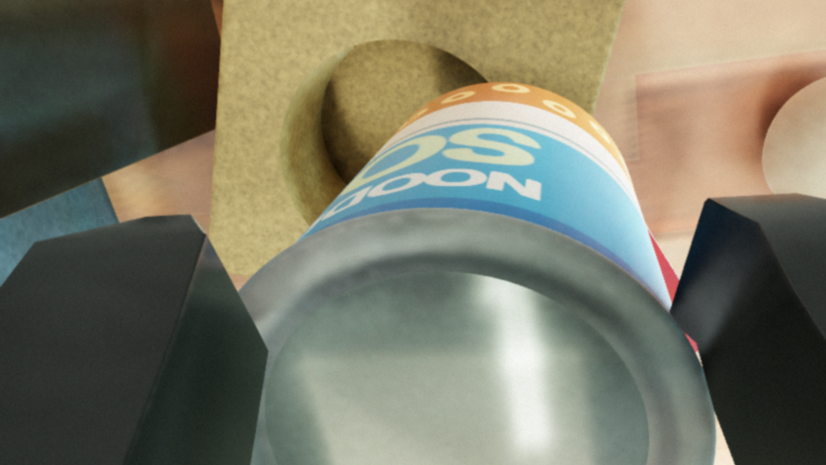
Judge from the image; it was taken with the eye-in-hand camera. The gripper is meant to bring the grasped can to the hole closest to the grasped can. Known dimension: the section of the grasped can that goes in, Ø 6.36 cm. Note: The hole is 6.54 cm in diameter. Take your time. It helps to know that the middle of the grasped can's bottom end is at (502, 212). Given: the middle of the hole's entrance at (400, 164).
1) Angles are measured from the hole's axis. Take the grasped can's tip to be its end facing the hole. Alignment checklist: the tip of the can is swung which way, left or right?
right
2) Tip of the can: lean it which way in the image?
Left
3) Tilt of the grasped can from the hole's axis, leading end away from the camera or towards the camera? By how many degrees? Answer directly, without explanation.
towards, 2°
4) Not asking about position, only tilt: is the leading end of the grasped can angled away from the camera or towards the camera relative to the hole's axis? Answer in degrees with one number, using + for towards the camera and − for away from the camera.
2
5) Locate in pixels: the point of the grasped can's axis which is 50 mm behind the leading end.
(479, 322)
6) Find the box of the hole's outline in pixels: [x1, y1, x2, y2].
[280, 39, 520, 272]
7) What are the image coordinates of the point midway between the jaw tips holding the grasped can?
(482, 240)
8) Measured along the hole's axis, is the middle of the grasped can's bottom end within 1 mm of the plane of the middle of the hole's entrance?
no
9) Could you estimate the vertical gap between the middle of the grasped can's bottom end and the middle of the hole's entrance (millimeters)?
20 mm
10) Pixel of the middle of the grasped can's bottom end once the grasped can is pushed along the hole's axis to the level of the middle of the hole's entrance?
(503, 186)
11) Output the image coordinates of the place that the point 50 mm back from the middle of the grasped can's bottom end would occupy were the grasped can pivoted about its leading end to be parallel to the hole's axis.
(498, 317)
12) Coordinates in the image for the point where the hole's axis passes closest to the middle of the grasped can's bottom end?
(387, 188)
